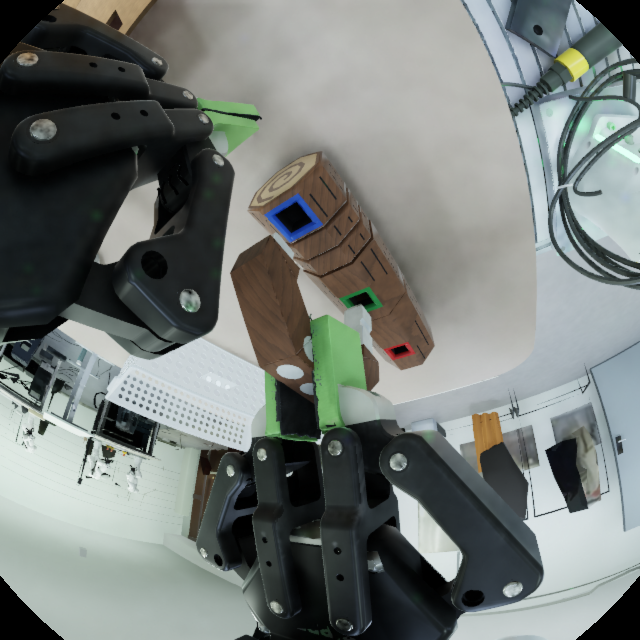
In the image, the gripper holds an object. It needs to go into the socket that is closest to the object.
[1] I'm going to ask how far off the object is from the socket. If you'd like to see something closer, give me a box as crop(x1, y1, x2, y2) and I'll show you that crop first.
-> crop(300, 270, 400, 370)
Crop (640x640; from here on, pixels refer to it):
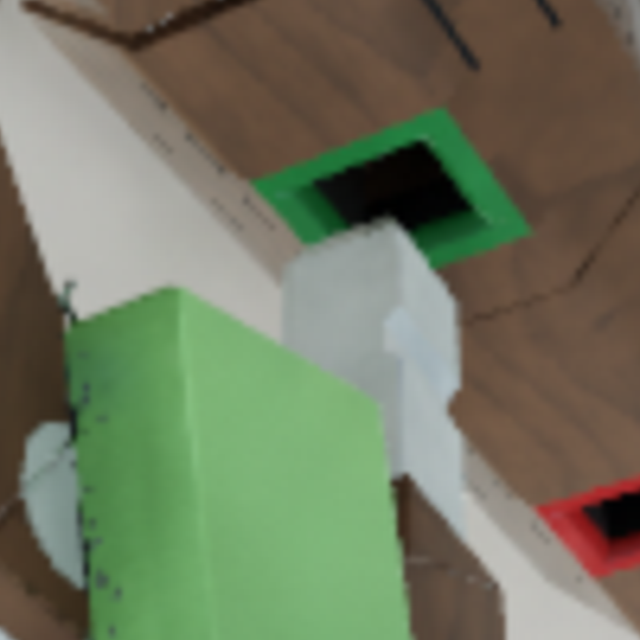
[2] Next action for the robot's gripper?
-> Tilt the object's rear end 5° farther from the camera, pivoting on its leading end. Shift the object 0.27 cm right and 0.51 cm farther from the camera. Then guide it straight in.
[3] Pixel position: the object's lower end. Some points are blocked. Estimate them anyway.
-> [369, 258]
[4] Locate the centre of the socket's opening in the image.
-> [394, 208]
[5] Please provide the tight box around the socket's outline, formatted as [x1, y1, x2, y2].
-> [297, 141, 488, 269]
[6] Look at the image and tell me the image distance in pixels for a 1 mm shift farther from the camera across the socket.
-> 6.6
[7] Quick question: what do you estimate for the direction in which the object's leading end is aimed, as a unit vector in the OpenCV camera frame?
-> [0.09, -0.74, 0.67]
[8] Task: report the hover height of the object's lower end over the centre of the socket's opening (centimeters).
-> 1.05 cm
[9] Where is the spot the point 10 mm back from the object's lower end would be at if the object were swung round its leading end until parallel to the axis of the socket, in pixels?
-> [374, 344]
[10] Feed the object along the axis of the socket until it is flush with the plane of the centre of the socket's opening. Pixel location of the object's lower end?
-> [365, 175]
